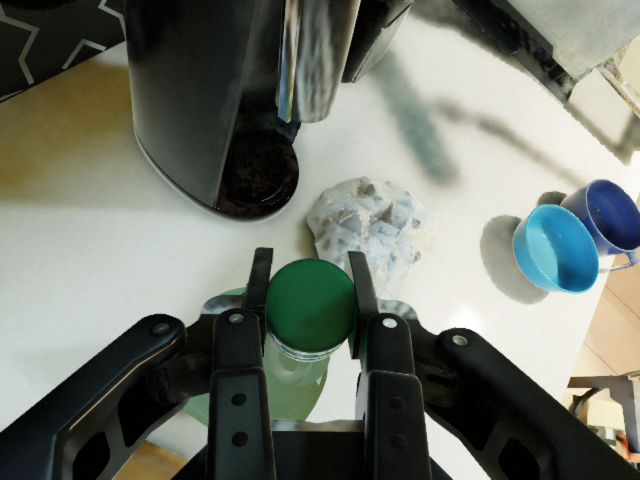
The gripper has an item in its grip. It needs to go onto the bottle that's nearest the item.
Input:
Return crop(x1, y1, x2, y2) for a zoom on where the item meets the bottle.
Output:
crop(200, 210, 440, 450)
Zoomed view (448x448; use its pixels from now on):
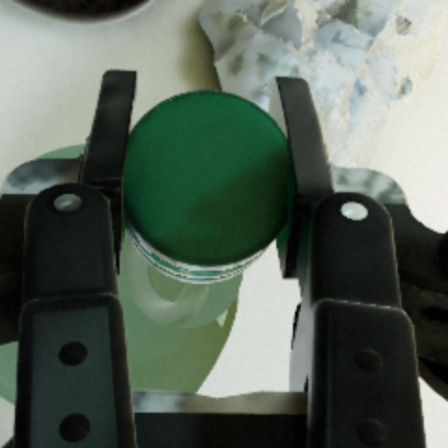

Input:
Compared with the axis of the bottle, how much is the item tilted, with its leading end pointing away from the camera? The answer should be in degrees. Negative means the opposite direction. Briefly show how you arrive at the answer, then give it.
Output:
Leading end at (201, 203)
20 mm back along its center line: (207, 177)
If it were straight, that would be at (237, 185)
The difference has a component of 23.0 px closer to the camera
At about 5.29 px/mm, that's 23.0 / 5.29 = 4.3 mm
Its tail end leans asin(4.3 / 20) = 12° that way, so its leading end points farther from the camera
=> 12

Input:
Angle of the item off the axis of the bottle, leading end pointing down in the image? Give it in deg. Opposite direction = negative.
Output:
9

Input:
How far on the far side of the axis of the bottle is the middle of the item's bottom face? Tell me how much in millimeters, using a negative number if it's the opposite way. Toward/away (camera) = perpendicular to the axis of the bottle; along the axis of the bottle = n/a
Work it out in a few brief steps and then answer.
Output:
Leading end at (201, 203), bottle at (185, 261)
Gap along the axis ≈ 4.4 mm
Pushed straight on, it lands at (194, 206)
Its miss has a component of 27.7 px farther from the camera
Scale that way ≈ 4.74 px/mm
Offset = 27.7 / 4.74 = 5.8 mm
=> 5.8

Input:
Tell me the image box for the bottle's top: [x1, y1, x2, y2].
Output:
[123, 198, 243, 328]

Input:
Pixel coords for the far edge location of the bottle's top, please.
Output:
(240, 238)

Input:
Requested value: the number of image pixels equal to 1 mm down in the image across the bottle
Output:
5.2

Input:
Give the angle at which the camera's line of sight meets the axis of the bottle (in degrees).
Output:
18

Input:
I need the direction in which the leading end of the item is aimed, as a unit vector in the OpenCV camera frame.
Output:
[-0.08, 0.40, 0.91]
